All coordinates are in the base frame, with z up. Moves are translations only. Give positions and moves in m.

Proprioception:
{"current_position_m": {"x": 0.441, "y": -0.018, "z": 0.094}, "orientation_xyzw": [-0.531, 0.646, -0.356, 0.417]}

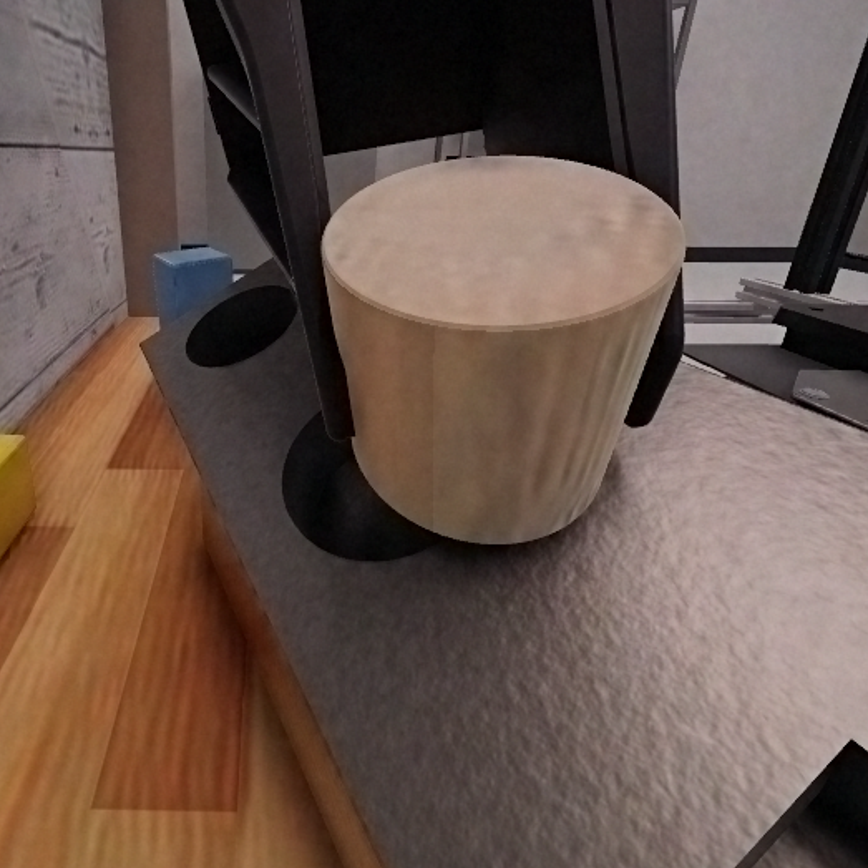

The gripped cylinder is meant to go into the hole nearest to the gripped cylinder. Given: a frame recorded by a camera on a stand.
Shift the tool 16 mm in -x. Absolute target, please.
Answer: {"x": 0.425, "y": -0.018, "z": 0.094}
